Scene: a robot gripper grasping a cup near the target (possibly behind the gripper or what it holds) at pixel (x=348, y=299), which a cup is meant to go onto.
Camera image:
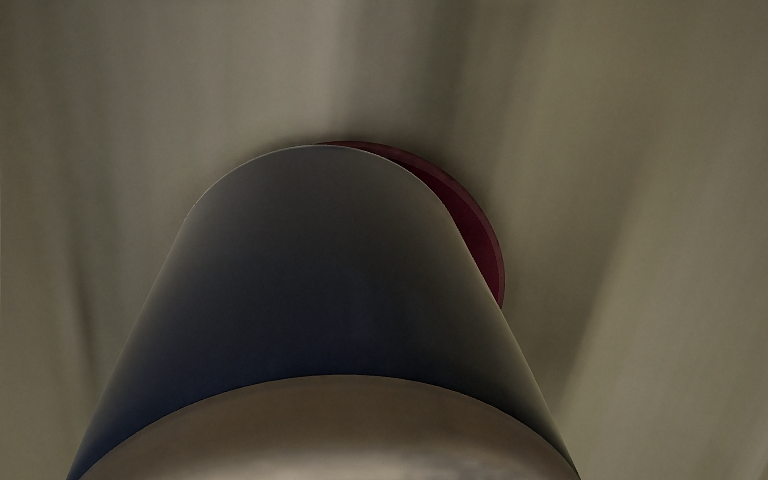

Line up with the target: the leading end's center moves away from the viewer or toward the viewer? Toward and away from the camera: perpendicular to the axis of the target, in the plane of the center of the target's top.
Away
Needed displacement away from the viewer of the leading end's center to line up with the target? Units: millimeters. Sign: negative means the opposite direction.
+9.4
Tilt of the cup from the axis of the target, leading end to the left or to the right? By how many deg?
1 deg left
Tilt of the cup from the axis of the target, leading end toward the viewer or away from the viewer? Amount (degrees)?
1 deg away
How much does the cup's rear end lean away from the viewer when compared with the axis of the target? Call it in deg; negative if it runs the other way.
-1
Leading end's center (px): (321, 288)
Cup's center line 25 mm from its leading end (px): (322, 342)
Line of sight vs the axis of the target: 32 deg
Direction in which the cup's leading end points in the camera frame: [-0.10, -0.43, 0.90]
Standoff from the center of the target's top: 9.2 mm
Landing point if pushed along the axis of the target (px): (322, 272)
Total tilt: 1 deg
